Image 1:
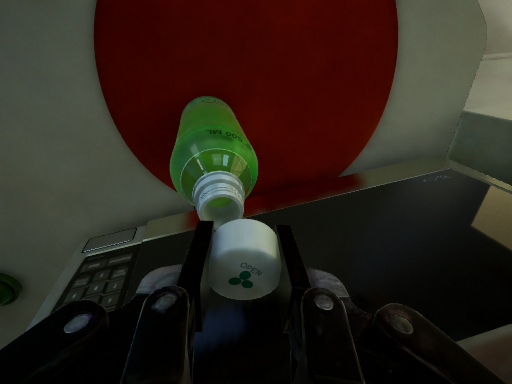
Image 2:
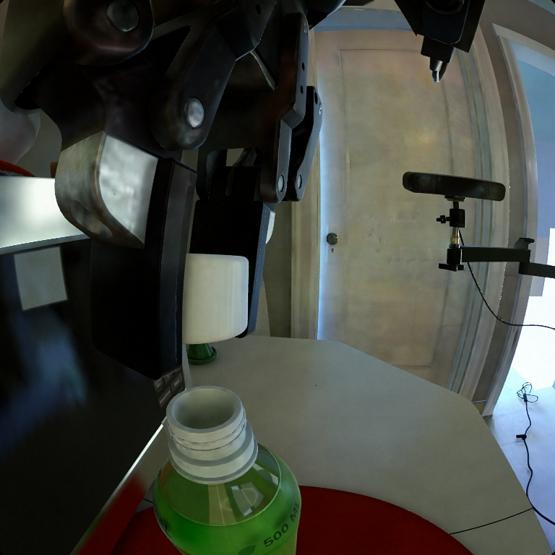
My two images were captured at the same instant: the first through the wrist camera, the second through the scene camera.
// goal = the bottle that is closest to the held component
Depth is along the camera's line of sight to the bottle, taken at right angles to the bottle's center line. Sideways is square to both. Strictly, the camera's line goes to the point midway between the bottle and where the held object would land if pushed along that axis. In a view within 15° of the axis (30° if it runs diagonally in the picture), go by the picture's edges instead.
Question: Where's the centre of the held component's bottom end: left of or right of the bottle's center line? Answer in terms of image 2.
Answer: left
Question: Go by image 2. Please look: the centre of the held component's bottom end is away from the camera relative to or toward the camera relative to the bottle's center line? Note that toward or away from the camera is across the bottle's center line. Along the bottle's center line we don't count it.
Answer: toward
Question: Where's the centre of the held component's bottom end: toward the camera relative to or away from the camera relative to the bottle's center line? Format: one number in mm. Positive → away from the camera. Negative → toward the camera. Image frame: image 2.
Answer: -8.7
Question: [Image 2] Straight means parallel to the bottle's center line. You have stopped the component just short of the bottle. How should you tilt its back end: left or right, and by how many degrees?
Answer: Left, 6°
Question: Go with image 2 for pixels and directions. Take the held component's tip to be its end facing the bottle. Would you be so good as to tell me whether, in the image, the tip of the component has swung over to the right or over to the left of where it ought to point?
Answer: It has swung 6° over to the left.
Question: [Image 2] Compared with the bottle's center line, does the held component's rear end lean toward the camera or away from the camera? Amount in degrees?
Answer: away, 8°
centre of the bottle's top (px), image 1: (221, 213)
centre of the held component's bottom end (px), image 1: (244, 244)
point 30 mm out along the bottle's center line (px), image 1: (227, 251)
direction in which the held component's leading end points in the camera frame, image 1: [-0.03, -0.50, 0.87]
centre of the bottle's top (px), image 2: (203, 406)
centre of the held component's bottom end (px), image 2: (185, 327)
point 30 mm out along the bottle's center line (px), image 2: (189, 321)
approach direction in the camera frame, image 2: [0.01, 0.98, 0.22]
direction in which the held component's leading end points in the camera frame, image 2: [-0.04, 1.00, 0.05]
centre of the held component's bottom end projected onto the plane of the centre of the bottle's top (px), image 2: (203, 424)
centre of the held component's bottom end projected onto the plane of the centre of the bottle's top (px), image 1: (235, 205)
